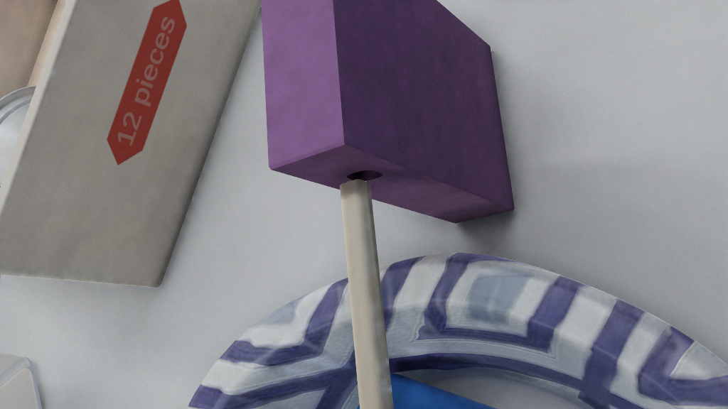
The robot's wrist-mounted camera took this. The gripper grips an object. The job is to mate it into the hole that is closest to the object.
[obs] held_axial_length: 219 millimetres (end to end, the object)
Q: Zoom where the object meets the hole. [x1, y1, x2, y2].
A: [220, 110, 440, 330]
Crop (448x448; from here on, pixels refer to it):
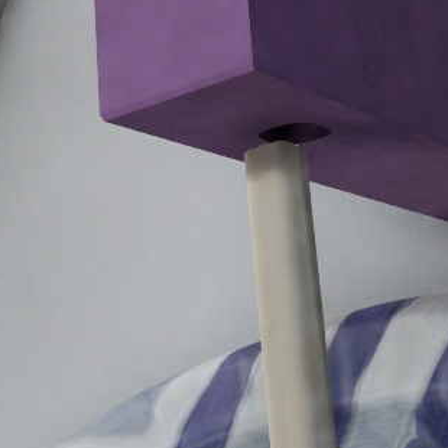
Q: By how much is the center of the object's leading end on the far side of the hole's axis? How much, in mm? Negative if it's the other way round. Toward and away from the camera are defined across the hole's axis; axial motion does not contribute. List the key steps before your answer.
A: Leading end at (274,150), hole at (294,134)
Gap along the axis ≈ 2.4 mm
Pushed straight in, it lands at (272,125)
Its miss has a component of 10.8 px to the near side
Scale that way ≈ 3.28 px/mm
Offset = 10.8 / 3.28 = 3.3 mm
=> -3.3
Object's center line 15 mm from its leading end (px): (290,311)
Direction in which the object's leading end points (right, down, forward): [-0.10, -0.95, 0.30]
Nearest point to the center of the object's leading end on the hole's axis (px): (296,158)
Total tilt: 3°
